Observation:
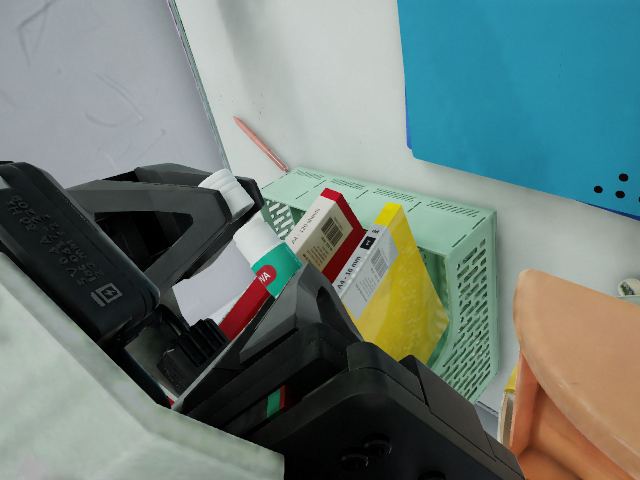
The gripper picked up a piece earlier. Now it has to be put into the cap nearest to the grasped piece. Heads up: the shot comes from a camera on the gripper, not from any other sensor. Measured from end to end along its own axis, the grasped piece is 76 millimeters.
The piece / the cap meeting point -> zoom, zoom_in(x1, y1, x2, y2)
zoom_in(190, 190, 330, 330)
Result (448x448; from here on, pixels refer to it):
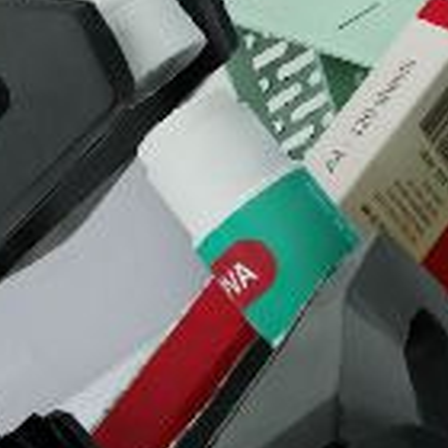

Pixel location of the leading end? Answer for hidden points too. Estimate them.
(180, 119)

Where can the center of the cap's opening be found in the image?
(152, 81)

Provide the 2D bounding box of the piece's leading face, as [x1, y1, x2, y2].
[134, 83, 225, 153]

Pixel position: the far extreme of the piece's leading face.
(186, 127)

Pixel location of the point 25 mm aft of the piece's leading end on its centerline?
(289, 258)

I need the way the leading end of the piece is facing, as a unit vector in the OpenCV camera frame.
[-0.62, -0.78, 0.07]

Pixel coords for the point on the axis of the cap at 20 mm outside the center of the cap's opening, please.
(238, 190)

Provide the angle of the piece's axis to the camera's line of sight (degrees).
79°

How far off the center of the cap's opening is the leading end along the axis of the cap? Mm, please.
7.3 mm

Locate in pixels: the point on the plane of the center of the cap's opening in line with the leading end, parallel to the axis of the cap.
(148, 78)

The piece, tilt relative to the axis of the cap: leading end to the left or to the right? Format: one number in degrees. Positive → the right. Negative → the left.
0

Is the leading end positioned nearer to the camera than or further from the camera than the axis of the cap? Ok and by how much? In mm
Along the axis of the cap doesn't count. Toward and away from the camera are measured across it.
Can't tell exactly from this view: probably between 8.0 mm nearer and 6.0 mm further. A closer look or another angle would help.

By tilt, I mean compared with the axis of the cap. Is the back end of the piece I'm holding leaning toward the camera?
Yes.
